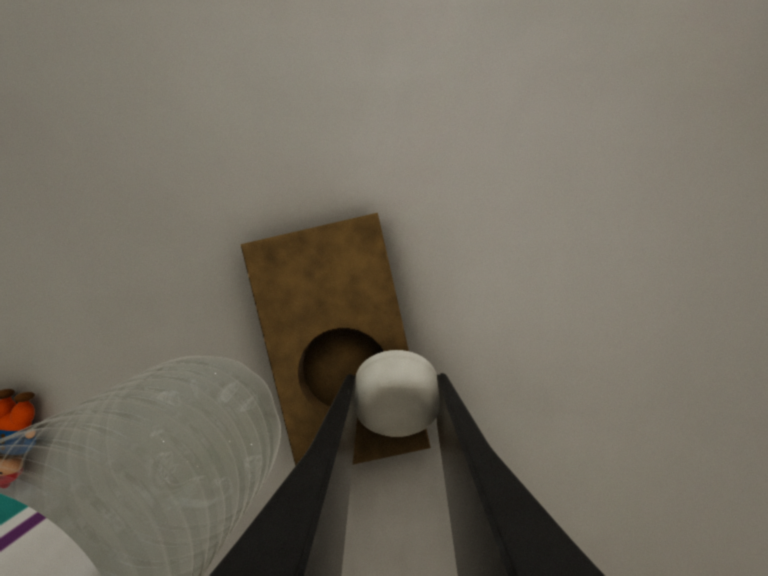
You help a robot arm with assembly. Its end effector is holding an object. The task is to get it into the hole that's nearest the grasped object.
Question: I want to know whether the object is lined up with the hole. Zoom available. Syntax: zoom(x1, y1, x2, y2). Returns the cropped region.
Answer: zoom(260, 210, 540, 490)
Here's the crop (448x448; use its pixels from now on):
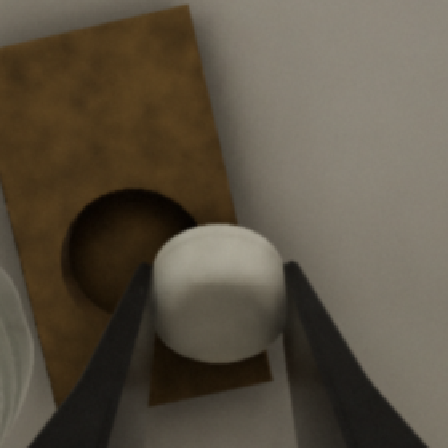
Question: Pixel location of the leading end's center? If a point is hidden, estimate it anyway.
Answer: [217, 275]
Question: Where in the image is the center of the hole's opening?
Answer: [134, 261]
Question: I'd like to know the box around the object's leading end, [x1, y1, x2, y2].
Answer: [152, 223, 283, 321]
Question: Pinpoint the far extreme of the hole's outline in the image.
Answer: [121, 332]
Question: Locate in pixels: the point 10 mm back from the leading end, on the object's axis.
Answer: [219, 311]
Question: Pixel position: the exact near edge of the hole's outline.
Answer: [146, 189]
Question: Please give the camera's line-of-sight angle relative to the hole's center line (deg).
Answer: 18°
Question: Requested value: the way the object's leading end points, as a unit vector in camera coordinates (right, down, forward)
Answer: [0.01, -0.49, 0.87]
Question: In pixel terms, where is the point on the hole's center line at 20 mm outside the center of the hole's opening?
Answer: [121, 292]
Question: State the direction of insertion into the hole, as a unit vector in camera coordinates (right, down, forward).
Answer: [0.01, -0.06, 1.00]
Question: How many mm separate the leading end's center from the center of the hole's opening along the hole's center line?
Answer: 9 mm
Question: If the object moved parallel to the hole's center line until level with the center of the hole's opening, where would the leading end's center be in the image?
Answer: [217, 263]
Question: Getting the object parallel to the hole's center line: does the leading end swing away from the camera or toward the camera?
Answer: Away
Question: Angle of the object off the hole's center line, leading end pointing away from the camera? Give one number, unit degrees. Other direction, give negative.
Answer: -26
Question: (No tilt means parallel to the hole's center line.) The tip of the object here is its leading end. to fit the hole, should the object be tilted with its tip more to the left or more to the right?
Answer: right
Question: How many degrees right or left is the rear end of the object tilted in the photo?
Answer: 5° right.
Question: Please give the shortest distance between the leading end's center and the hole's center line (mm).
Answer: 19 mm
